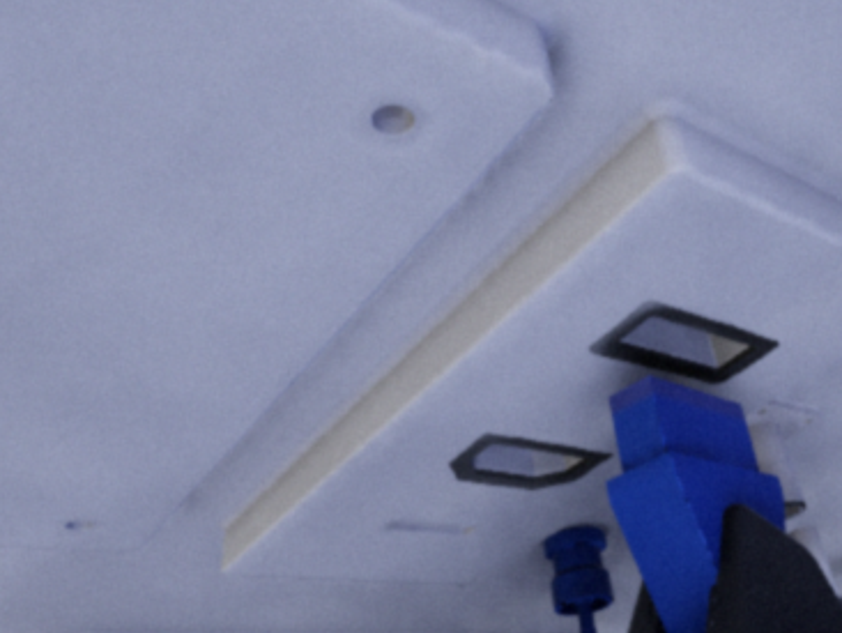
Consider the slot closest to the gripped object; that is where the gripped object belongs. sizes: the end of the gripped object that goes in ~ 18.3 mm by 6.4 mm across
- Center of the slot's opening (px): (688, 346)
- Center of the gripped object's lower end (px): (677, 401)
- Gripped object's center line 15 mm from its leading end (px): (707, 526)
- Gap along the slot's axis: 0.0077 m
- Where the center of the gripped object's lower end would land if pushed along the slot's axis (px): (663, 345)
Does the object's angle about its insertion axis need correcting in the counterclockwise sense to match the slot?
Yes.
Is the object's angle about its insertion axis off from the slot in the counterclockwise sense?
No.
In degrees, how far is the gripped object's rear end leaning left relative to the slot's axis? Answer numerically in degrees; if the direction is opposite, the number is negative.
1
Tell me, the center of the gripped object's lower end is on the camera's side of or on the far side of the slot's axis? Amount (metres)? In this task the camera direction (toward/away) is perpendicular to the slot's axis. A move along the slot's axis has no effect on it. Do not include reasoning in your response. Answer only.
Camera's side, 0.0018 m
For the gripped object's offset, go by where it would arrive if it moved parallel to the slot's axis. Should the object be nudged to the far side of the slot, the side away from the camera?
Yes
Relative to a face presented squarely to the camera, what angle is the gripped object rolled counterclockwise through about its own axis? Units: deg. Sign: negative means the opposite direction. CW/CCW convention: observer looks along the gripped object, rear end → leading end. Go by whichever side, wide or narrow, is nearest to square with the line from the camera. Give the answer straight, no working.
34
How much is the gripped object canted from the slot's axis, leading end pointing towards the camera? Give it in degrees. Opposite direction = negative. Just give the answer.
3
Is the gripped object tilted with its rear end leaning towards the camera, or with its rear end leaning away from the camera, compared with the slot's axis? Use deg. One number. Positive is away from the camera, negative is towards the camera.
3
